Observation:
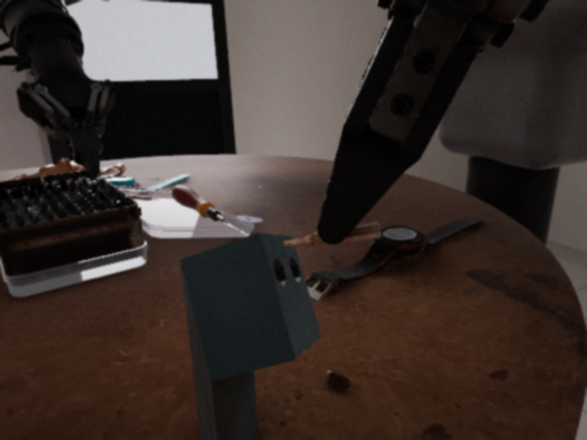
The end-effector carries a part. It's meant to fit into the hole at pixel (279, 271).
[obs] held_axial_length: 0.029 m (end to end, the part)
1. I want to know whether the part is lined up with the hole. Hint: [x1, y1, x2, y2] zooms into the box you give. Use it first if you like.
[220, 160, 400, 340]
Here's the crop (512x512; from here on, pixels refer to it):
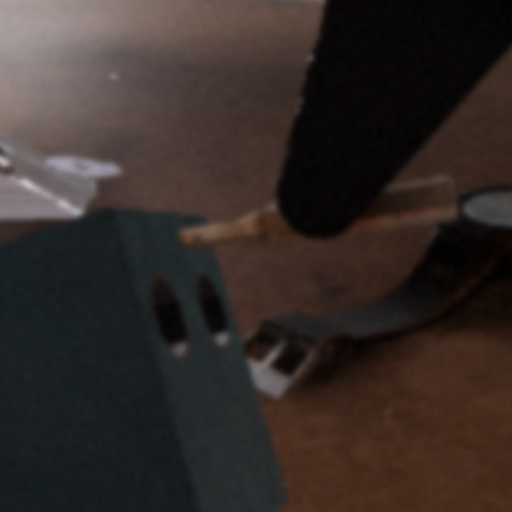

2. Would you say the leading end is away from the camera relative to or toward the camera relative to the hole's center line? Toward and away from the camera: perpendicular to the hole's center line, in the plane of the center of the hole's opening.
Toward

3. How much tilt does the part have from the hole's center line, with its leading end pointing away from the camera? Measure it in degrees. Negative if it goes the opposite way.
-4

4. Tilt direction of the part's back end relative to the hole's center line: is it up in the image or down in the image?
Down

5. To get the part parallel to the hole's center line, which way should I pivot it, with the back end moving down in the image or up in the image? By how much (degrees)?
9 degrees up

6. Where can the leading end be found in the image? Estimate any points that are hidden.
[182, 240]

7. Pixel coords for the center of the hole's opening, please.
[170, 317]

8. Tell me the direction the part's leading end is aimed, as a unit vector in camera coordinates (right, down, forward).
[-0.96, 0.17, 0.20]

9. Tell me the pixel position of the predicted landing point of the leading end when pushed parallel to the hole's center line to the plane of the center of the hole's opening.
[143, 253]
